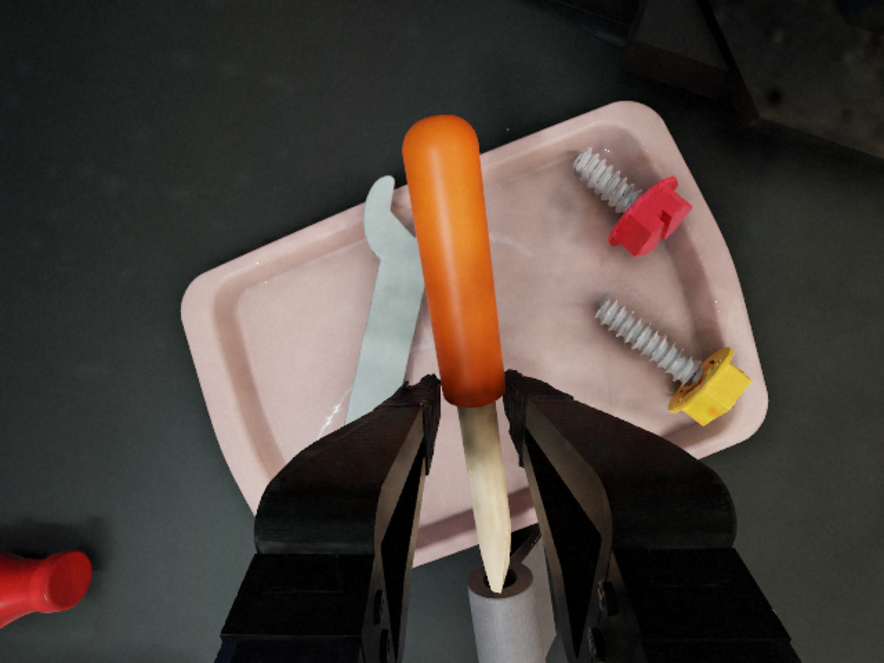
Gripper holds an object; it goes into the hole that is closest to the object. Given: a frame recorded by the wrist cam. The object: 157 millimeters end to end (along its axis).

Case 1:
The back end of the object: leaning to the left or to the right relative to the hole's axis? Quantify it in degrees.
0°
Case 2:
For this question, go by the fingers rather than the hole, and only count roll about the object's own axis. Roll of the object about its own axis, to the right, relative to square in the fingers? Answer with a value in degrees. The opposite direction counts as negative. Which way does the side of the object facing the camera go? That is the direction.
-20
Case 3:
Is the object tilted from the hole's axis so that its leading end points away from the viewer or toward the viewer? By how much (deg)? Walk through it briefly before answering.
If it were straight, the object would be seen about 59° from end-on
It's seen about 41° from end-on
Its back end leans 59 - 41 = 18° toward the viewer, so its leading end points away from the viewer
Answer: away, 18°
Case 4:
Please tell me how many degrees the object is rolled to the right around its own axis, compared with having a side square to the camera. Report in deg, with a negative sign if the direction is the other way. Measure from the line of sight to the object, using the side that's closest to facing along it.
-21
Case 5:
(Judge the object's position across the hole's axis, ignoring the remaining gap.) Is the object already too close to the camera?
Yes
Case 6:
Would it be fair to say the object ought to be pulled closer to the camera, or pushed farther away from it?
pushed
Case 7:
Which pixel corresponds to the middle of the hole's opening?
[500, 578]
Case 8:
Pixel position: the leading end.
[500, 578]
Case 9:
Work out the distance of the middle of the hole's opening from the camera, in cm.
19.9 cm
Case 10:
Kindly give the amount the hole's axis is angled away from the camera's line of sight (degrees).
59°
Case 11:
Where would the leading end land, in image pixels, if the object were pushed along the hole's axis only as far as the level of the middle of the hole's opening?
[501, 587]
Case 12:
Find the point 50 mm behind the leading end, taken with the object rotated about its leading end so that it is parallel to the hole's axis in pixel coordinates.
[481, 445]
